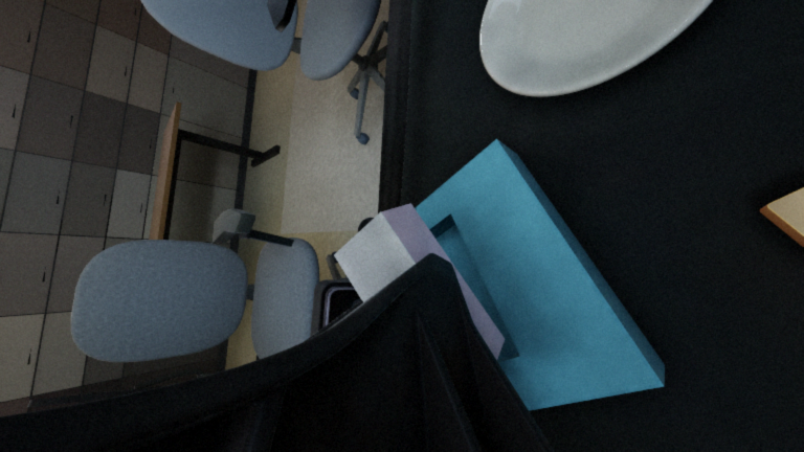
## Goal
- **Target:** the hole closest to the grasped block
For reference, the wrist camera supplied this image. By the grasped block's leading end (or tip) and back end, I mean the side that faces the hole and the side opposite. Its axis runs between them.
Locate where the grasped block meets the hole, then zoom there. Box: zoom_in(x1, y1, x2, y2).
zoom_in(260, 110, 590, 440)
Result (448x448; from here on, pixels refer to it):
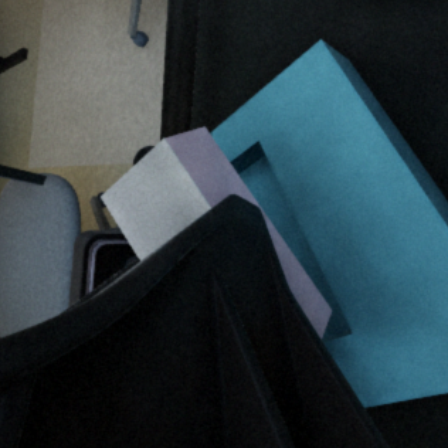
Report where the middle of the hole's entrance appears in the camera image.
(261, 246)
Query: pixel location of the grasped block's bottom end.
(228, 237)
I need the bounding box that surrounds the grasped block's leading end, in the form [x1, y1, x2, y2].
[144, 126, 333, 340]
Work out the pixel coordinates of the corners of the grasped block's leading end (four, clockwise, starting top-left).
(144, 178), (205, 126), (333, 310), (249, 340)
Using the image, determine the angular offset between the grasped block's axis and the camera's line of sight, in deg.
35.8°
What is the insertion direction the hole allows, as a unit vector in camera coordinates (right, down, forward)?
[0.69, 0.11, 0.71]
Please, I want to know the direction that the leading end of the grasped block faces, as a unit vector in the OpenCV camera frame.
[0.52, -0.21, 0.83]
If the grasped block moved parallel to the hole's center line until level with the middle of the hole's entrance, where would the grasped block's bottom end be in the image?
(256, 234)
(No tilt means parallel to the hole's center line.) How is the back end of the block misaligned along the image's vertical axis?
Tilted down
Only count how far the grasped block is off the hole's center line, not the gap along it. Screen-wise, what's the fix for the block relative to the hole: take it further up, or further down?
Take it further down on the screen.
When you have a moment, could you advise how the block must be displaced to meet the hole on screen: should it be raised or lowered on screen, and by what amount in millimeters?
Lowered, 4.2 mm
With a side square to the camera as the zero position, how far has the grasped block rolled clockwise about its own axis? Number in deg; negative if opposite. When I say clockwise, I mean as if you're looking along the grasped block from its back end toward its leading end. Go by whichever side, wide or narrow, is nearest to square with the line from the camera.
8.7
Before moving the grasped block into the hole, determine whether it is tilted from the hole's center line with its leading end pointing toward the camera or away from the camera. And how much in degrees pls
away, 7.8°
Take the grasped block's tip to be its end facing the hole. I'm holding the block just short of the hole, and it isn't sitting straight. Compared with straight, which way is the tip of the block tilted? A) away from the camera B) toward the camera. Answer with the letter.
A
